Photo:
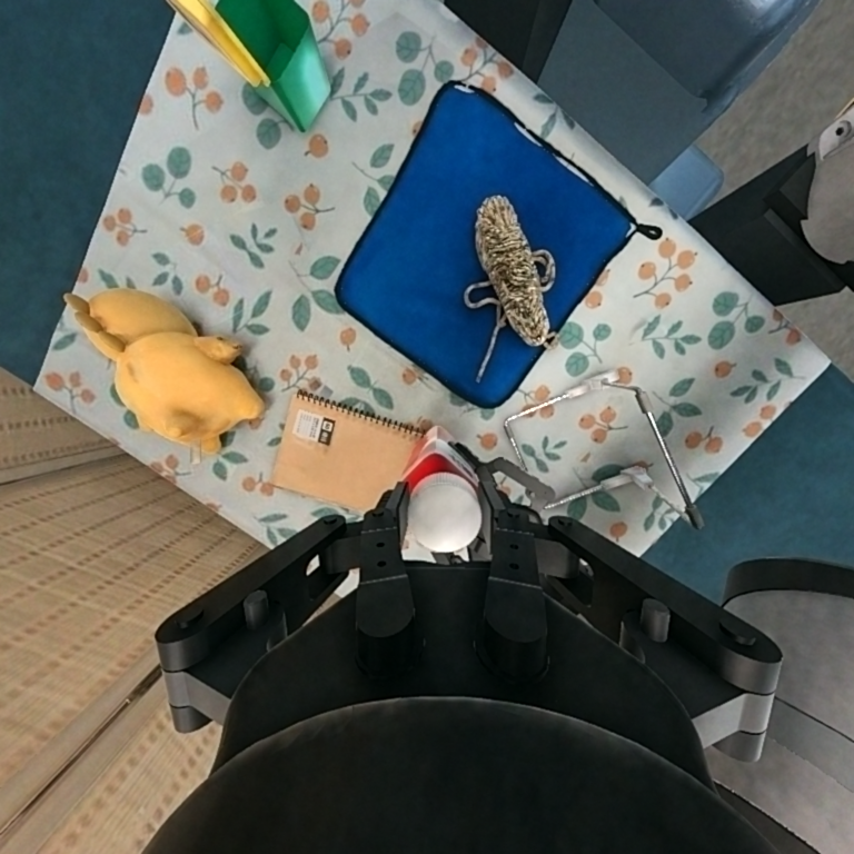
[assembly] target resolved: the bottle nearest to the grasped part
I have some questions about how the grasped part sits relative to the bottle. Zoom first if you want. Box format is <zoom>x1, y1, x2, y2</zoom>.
<zoom>340, 390, 540, 590</zoom>
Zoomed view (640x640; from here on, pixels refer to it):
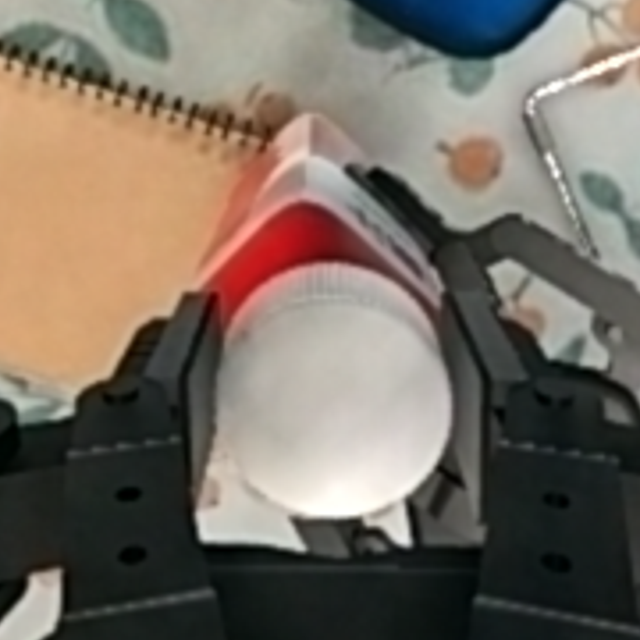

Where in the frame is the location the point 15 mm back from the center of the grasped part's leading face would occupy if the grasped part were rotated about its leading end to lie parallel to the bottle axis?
[332, 408]

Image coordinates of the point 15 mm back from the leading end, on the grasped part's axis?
[331, 406]

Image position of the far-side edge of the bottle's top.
[304, 519]

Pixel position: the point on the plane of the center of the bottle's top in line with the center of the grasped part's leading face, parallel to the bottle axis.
[330, 352]

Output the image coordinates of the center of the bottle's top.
[304, 443]

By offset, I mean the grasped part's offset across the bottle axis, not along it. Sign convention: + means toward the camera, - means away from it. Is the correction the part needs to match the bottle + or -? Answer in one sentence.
The correction is -.

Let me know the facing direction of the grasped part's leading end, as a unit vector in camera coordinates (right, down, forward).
[0.05, -0.16, 0.99]

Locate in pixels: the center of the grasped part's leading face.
[331, 367]

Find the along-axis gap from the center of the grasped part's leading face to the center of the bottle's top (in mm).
6.3 mm

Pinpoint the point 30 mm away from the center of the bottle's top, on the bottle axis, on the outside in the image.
[301, 544]

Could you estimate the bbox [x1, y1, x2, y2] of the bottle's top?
[222, 367, 387, 518]

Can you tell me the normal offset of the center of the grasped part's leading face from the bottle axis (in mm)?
20.1 mm

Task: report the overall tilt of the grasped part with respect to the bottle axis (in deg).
1.1 degrees
